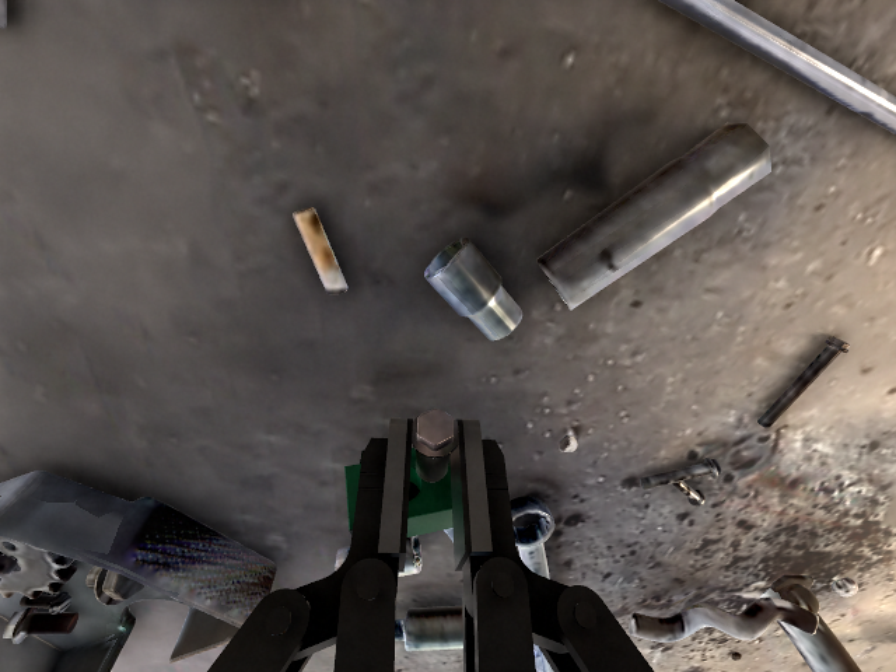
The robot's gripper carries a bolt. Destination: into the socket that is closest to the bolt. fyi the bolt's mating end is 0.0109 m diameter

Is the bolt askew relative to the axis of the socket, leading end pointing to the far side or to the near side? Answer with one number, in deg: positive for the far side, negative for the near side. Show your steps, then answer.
If it were straight, the bolt would be seen about 18° from end-on
It's seen about 22° from end-on
Its back end leans 22 - 18 = 4° to the far side, so its leading end points to the near side
Answer: -4

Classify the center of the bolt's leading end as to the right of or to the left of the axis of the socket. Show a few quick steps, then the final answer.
Leading end at (431, 466), socket at (404, 483)
Gap along the axis ≈ 13.9 mm
Pushed straight in, it lands at (430, 479)
Its miss has a component of 26.2 px right
Scale that way ≈ 2.77 px/mm
Offset = 26.2 / 2.77 = 9.5 mm
Answer: Right

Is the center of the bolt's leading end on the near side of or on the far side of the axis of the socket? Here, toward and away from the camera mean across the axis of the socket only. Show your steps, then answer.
Leading end at (431, 466), socket at (404, 483)
Gap along the axis ≈ 13.9 mm
Pushed straight in, it lands at (430, 479)
Its miss has a component of 4.2 px to the far side
Scale that way ≈ 2.8 px/mm
Offset = 4.2 / 2.8 = 1.5 mm
Answer: Far side

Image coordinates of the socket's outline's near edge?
(403, 502)

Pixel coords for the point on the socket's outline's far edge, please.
(404, 465)

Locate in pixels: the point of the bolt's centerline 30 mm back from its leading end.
(436, 425)

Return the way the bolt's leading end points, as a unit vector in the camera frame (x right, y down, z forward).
[-0.07, 0.62, 0.78]

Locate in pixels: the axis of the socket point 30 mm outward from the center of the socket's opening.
(402, 453)

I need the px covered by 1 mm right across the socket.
2.8

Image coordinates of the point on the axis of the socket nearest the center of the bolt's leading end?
(403, 471)

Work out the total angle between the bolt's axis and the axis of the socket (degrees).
3°
